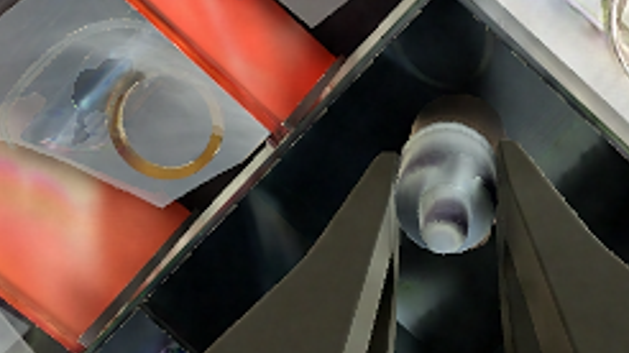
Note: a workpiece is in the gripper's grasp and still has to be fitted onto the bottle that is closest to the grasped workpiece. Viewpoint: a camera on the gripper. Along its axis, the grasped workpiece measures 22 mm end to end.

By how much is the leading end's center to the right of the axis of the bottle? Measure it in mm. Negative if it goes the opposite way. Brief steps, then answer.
Leading end at x=449, y=170, bottle at x=458, y=217
Gap along the axis ≈ 2.6 mm
Pushed straight on, it lands at x=449, y=164
Its miss has a component of 11.1 px left
Scale that way ≈ 5.9 px/mm
Offset = 11.1 / 5.9 = 1.9 mm
Answer: -1.9

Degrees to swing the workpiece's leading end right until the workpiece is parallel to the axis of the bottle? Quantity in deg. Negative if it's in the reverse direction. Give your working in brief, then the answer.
Leading end at x=449, y=170
20 mm back along its center line: x=445, y=228
If it were straight, that would be at x=445, y=228
The difference has a component of 0.3 px right
At about 7.38 px/mm, that's 0.3 / 7.38 = 0.0 mm
Its tail end leans asin(0.0 / 20) = 0° that way
Answer: 0

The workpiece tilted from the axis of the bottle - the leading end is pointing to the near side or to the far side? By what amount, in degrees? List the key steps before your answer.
Leading end at x=449, y=170
20 mm back along its center line: x=445, y=228
If it were straight, that would be at x=445, y=228
The difference has a component of 0.7 px to the near side
At about 7.08 px/mm, that's 0.7 / 7.08 = 0.1 mm
Its tail end leans asin(0.1 / 20) = 0° that way
Answer: 0°

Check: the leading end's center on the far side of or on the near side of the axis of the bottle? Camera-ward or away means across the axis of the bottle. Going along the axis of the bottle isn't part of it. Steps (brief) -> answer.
Leading end at x=449, y=170, bottle at x=458, y=217
Gap along the axis ≈ 2.6 mm
Pushed straight on, it lands at x=449, y=164
Its miss has a component of 52.3 px to the near side
Scale that way ≈ 5.69 px/mm
Offset = 52.3 / 5.69 = 9.2 mm
Answer: Near side
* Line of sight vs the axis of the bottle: 26°
